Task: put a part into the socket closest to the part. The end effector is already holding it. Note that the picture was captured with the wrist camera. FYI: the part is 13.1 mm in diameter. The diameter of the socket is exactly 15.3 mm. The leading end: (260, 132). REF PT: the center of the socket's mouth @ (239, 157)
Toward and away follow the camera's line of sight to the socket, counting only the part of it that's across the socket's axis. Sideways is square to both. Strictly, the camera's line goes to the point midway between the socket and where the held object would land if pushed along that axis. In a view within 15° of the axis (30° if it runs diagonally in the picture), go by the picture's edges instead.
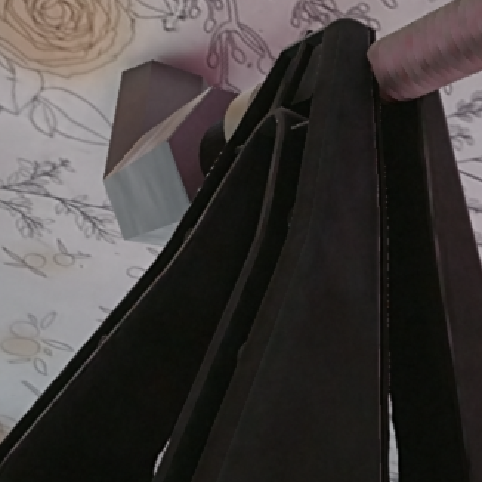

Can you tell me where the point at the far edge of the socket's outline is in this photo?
(274, 140)

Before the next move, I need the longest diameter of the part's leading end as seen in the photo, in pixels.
85

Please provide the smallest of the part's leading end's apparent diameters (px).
71

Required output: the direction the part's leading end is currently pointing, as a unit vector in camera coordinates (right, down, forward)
[-0.54, 0.24, 0.81]

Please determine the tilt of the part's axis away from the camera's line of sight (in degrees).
33

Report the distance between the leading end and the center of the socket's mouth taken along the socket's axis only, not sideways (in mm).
20.4

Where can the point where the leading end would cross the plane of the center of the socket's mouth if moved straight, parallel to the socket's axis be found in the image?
(213, 155)

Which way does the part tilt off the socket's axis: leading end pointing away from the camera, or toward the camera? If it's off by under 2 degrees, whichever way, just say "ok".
toward

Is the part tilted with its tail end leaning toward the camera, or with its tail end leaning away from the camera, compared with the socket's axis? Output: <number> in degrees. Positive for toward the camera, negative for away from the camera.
-6

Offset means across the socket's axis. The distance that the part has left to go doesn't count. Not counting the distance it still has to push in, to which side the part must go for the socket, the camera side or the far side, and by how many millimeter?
To the far side, 4.5 mm.

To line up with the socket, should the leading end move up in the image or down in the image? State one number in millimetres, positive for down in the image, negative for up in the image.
2.3
